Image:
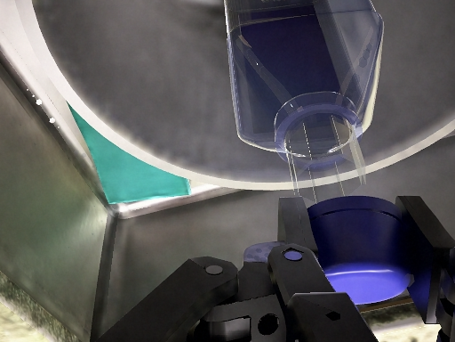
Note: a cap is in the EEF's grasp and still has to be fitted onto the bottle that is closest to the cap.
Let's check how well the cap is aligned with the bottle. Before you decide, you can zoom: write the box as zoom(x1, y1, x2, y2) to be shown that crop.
zoom(185, 72, 455, 342)
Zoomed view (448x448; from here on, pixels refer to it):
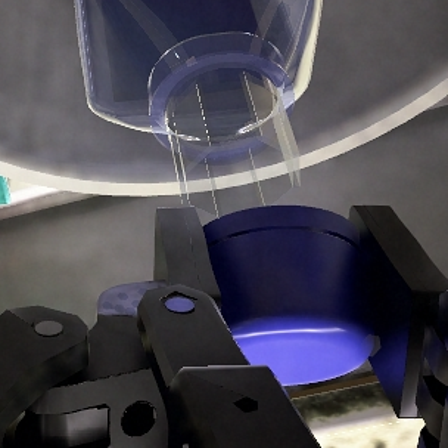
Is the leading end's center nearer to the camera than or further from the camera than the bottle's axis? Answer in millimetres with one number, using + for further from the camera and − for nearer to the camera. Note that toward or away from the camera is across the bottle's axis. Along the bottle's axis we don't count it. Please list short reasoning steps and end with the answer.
Leading end at [272, 246], bottle at [239, 181]
Gap along the axis ≈ 19.0 mm
Pushed straight on, it lands at [252, 172]
Its miss has a component of 5.2 px nearer to the camera
Scale that way ≈ 3.24 px/mm
Offset = 5.2 / 3.24 = 1.6 mm
Answer: -1.6
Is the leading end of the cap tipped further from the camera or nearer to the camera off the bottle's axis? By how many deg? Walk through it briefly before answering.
If it were straight, the cap would be seen about 54° from end-on
It's seen about 64° from end-on
Its back end leans 64 - 54 = 10° further from the camera, so its leading end points nearer to the camera
Answer: Nearer, 10°
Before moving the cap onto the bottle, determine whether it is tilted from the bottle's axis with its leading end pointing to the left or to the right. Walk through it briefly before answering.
Leading end at [272, 246]
20 mm back along its center line: [283, 349]
If it were straight, that would be at [296, 338]
The difference has a component of 15.8 px to the left
At about 5.86 px/mm, that's 15.8 / 5.86 = 2.7 mm
Its back end leans asin(2.7 / 20) = 8° that way, so its leading end points to the right
Answer: Right
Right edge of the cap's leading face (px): [359, 236]
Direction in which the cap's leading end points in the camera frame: [0.02, -0.85, 0.53]
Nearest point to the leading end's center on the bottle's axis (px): [258, 255]
